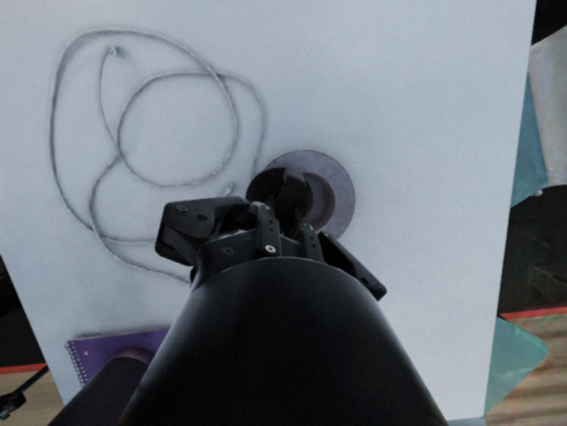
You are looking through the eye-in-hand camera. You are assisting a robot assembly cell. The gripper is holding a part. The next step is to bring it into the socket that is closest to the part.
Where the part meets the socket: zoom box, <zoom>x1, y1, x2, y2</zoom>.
<zoom>190, 70, 390, 270</zoom>
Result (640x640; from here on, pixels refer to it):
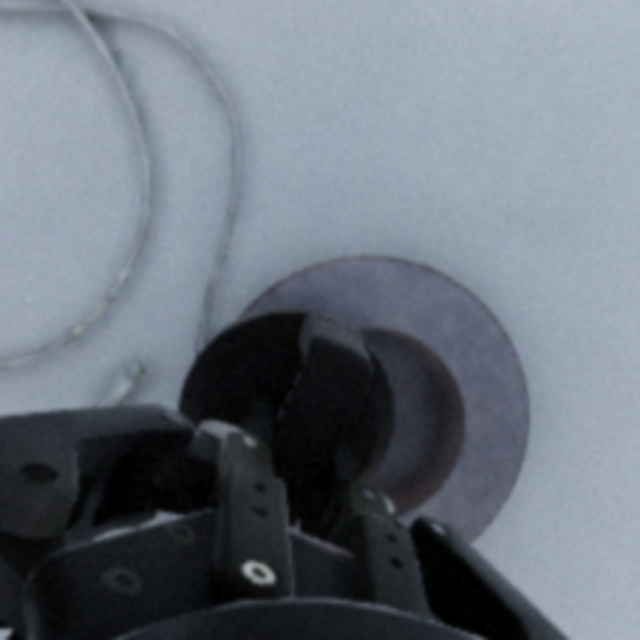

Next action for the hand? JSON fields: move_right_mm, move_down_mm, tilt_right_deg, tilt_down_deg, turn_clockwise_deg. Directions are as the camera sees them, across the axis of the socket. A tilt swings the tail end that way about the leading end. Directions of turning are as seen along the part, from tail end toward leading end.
{"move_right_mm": 30.6, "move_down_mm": 7.8, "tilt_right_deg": 0, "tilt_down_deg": -11, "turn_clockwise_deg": 0}

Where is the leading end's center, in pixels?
(286,411)

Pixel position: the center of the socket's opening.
(365,428)

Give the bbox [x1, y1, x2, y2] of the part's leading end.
[183, 306, 389, 502]

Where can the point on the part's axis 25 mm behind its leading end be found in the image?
(287,434)

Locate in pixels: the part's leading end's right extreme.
(389,410)

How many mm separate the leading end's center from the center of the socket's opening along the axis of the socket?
Hard to tell when looking along the axis: probably 0 to 13 mm. A side view would settle it.

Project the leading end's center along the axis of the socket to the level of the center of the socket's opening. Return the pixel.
(286,409)

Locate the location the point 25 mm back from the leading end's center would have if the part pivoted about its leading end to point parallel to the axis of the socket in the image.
(286,419)
